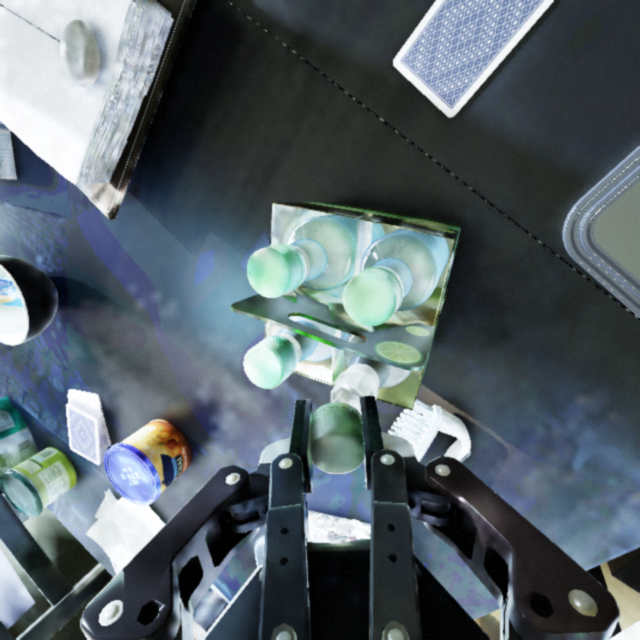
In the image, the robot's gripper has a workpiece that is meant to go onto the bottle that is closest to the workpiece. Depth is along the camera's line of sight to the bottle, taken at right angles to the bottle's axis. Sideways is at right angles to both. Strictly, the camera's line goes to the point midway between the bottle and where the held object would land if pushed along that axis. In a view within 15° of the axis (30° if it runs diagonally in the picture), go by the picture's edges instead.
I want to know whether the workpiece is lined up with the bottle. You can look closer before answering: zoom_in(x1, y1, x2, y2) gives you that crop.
zoom_in(290, 360, 390, 460)
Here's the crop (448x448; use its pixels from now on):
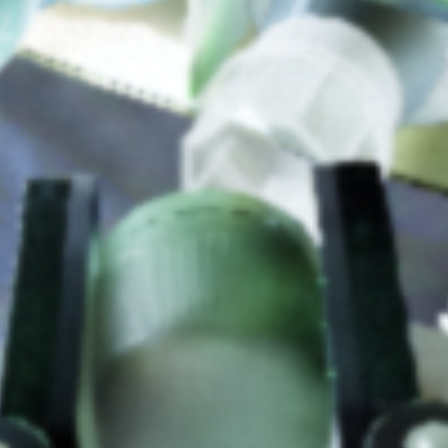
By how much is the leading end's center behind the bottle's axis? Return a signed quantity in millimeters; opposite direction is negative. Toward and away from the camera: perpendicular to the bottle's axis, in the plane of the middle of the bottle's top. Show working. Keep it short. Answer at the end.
Leading end at (210, 281), bottle at (261, 187)
Gap along the axis ≈ 16.0 mm
Pushed straight on, it lands at (257, 206)
Its miss has a component of 18.4 px away from the viewer
Scale that way ≈ 7.18 px/mm
Offset = 18.4 / 7.18 = 2.6 mm
=> +2.6
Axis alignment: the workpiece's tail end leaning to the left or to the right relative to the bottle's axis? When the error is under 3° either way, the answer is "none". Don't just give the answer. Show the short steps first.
Leading end at (210, 281)
20 mm back along its center line: (213, 423)
If it were straight, that would be at (140, 391)
The difference has a component of 78.8 px to the right
At about 10.61 px/mm, that's 78.8 / 10.61 = 7.4 mm
Its tail end leans asin(7.4 / 20) = 22° that way, so its leading end points to the left
=> Right
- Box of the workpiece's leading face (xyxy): [93, 187, 327, 369]
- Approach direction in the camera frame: [0.38, -0.29, 0.88]
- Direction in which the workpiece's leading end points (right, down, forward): [0.03, -0.44, 0.90]
